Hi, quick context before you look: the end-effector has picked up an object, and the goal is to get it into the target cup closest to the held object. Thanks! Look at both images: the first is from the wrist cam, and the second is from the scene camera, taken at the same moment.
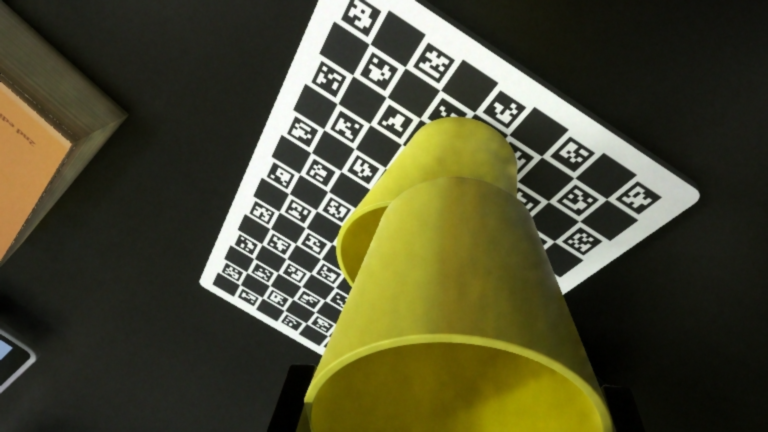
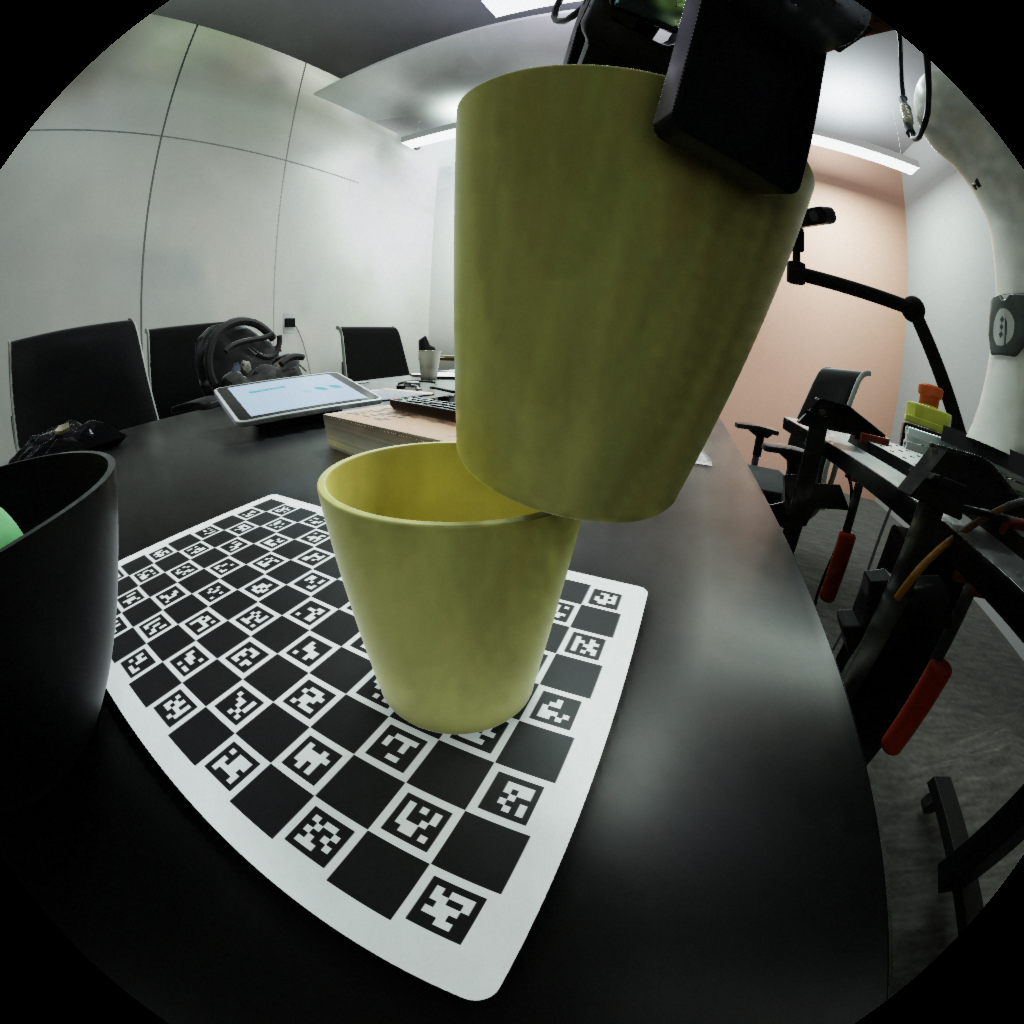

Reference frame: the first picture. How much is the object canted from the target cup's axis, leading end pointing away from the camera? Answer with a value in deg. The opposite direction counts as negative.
+7

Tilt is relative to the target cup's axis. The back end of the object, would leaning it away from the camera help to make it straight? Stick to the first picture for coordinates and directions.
Yes

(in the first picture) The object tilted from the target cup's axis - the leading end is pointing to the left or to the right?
left

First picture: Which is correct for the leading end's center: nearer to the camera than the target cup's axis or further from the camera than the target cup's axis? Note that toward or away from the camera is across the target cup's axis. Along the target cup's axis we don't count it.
nearer

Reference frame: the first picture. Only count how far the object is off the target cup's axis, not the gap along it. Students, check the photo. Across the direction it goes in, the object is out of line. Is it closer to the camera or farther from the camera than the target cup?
Closer

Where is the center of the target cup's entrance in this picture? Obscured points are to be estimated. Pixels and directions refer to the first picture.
[422, 272]

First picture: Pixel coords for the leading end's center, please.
[455, 239]

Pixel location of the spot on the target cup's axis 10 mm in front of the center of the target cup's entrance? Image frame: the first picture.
[415, 290]

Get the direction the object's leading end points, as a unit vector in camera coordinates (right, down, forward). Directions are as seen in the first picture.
[0.12, -0.60, 0.79]

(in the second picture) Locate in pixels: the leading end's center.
[568, 462]

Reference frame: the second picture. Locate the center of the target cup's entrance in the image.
[453, 470]

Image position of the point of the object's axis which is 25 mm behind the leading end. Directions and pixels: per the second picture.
[590, 369]

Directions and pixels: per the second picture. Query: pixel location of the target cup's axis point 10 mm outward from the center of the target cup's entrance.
[453, 436]

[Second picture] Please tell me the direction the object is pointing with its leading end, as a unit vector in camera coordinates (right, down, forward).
[-0.16, 0.83, 0.53]

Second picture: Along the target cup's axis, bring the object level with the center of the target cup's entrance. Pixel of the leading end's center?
[565, 488]

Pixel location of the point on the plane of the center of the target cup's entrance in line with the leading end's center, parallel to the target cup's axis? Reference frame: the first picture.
[459, 227]
